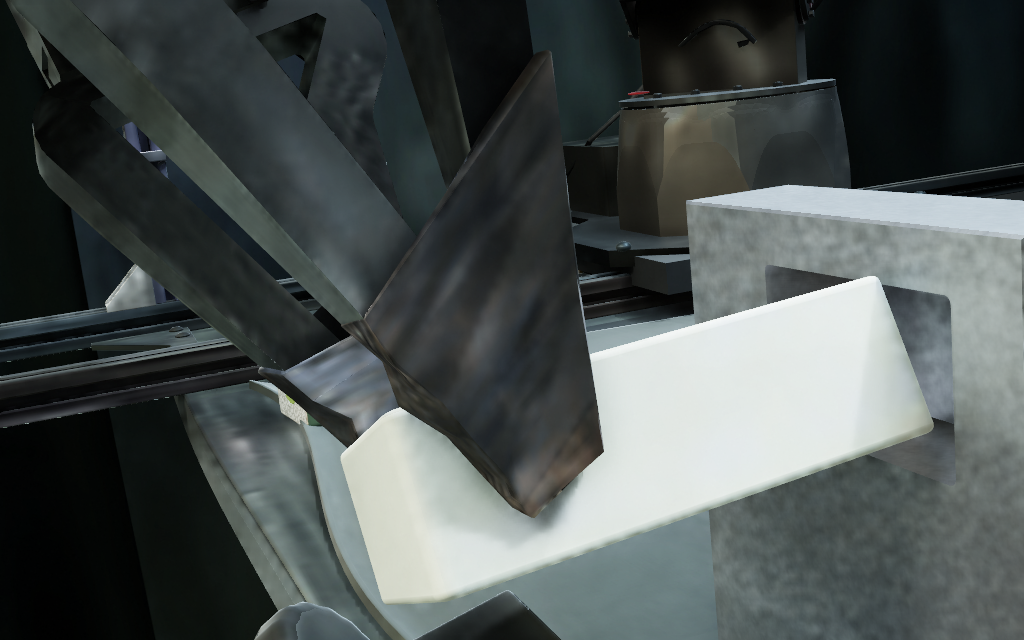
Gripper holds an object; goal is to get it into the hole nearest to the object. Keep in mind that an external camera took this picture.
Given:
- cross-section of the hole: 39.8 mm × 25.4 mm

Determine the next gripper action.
Swing the object's tail end 4 degrees up in the image, pivoting on its leading end. Roll it 23 degrees clockwise, as seen from its tail end. Move the object 2.0 mm toward the camera. Then slide it straight in.
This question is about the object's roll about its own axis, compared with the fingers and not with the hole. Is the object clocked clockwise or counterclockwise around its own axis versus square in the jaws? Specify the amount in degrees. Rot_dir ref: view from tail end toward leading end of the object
Counterclockwise, 8 degrees
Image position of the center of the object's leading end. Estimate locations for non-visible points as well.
[836, 376]
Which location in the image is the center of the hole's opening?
[851, 365]
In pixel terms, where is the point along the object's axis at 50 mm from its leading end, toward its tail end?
[526, 474]
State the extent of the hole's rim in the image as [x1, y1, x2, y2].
[764, 263, 956, 488]
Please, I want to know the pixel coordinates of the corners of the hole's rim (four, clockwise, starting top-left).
[764, 263], [950, 296], [956, 488], [774, 419]
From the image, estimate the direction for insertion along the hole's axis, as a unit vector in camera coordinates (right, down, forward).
[0.92, -0.17, 0.36]
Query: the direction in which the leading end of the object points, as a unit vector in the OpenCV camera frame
[0.90, -0.23, 0.38]
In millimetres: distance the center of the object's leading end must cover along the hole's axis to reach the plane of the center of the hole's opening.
1.5 mm
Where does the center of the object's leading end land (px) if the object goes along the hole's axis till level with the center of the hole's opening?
[844, 374]
